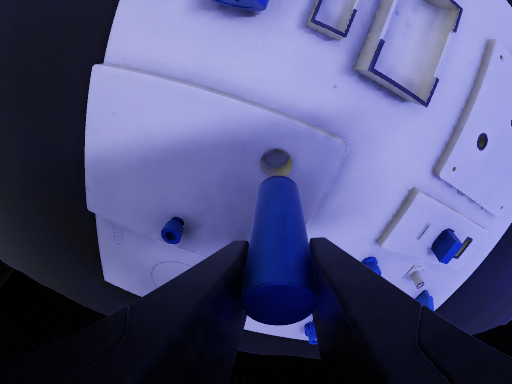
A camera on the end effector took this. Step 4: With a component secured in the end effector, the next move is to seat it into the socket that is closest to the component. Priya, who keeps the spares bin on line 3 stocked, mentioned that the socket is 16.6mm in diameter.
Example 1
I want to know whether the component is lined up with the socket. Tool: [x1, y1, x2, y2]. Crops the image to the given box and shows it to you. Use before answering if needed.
[100, 30, 380, 310]
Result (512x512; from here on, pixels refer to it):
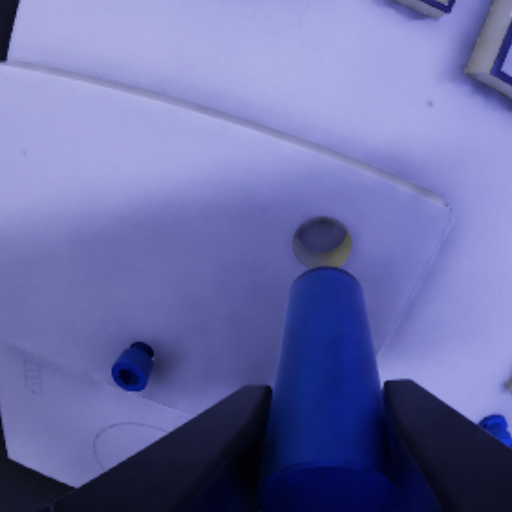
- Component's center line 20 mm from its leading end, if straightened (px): (327,359)
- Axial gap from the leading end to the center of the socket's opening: 36.8 mm
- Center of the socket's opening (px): (322,245)
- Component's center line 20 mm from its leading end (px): (326,357)
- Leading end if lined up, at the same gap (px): (324,311)
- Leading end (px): (326,301)
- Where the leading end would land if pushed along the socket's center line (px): (323,236)
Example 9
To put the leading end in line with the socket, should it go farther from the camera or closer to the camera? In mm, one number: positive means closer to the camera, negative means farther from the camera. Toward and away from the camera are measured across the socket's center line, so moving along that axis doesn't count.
-2.5
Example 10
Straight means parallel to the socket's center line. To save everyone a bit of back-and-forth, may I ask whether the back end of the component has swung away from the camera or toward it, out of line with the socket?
Toward
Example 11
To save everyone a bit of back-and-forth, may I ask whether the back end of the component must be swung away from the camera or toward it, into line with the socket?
Away
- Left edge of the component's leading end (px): (287,302)
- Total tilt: 2 degrees
